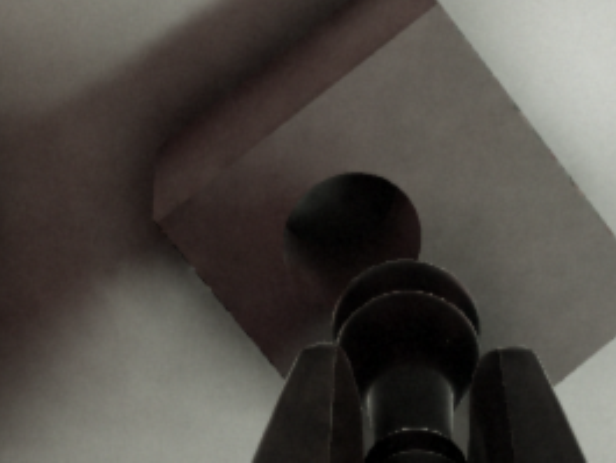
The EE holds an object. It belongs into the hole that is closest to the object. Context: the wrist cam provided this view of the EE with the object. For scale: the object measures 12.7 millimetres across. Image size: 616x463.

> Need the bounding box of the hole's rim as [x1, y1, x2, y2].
[282, 172, 421, 309]

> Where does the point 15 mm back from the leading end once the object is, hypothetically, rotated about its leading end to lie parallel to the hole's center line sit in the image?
(442, 421)

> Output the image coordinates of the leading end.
(405, 320)

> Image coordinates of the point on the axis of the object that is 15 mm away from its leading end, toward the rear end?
(413, 456)

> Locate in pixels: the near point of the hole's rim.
(330, 177)

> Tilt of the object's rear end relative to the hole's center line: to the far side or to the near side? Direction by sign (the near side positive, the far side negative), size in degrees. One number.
-8

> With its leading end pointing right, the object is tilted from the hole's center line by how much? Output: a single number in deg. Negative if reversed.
11

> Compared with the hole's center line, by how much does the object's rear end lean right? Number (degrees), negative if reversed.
-11

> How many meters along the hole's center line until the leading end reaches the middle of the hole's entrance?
0.011 m

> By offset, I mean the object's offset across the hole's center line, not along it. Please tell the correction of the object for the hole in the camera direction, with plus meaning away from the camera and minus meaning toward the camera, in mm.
-3 mm

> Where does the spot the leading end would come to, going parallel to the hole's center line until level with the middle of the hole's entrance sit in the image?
(384, 262)

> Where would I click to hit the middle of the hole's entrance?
(352, 241)
